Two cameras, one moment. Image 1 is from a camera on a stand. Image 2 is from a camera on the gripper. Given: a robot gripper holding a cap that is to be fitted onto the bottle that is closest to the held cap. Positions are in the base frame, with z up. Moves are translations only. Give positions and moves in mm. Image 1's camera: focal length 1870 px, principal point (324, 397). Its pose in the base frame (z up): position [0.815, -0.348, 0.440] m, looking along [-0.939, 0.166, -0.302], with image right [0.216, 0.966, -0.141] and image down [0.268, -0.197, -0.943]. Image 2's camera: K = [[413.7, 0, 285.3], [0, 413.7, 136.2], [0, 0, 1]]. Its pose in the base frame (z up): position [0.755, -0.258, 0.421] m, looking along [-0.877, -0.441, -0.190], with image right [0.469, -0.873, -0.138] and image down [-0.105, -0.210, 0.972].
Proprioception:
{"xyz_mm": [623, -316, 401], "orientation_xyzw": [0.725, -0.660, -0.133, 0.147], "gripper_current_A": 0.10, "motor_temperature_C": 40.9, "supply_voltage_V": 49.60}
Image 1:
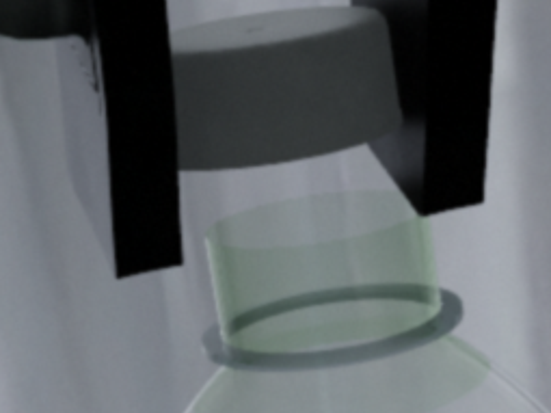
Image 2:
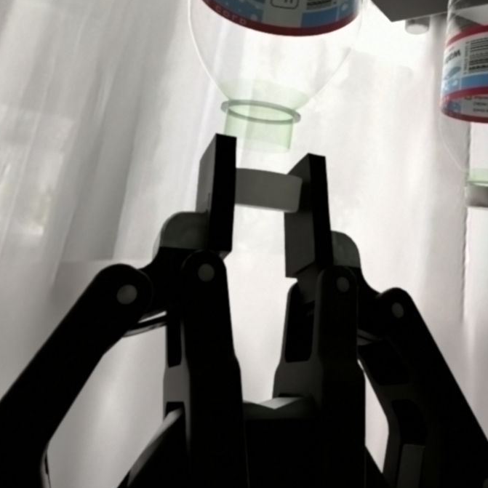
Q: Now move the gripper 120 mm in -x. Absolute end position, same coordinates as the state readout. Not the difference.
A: [503, -316, 401]
